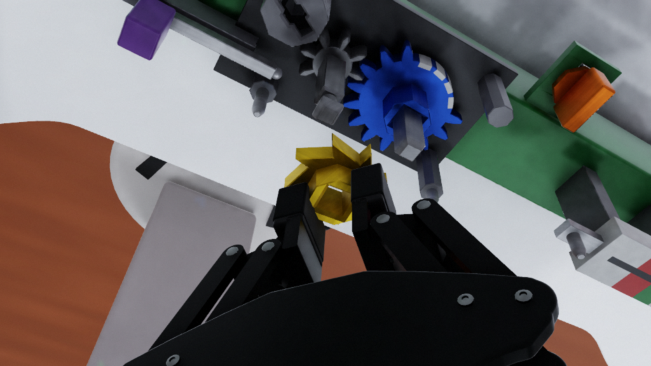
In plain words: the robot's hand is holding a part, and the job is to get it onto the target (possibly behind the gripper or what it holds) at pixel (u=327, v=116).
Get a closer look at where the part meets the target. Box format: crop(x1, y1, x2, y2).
crop(270, 70, 430, 230)
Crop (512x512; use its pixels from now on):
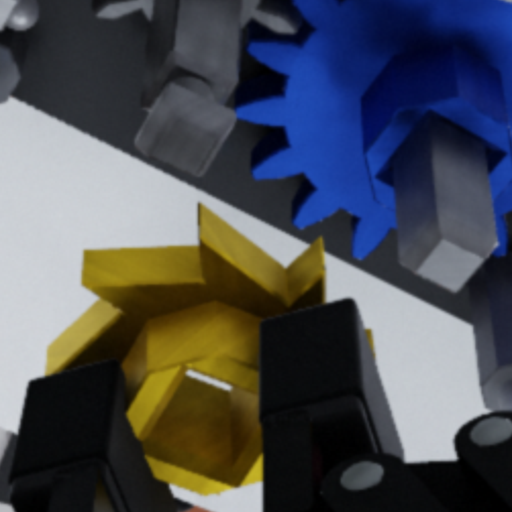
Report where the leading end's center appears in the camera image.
(209, 336)
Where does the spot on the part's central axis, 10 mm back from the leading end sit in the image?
(210, 400)
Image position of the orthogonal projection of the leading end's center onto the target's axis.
(173, 258)
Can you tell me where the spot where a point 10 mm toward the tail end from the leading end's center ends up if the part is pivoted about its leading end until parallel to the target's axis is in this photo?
(204, 402)
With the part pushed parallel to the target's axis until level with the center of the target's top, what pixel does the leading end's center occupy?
(216, 222)
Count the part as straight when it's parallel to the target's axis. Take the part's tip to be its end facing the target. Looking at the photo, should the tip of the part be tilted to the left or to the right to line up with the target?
To the right.
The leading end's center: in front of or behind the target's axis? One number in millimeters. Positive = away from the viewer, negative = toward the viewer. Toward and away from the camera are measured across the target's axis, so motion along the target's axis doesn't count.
9.1
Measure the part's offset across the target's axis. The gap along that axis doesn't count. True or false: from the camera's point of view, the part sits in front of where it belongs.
False
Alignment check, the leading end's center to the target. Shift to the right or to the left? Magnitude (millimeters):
left, 4.0 mm
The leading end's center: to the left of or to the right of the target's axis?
right
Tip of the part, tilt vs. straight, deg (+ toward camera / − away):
-2°
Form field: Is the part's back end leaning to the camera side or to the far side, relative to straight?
The back end leans 2° to the camera side.
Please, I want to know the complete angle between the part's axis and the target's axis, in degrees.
3°
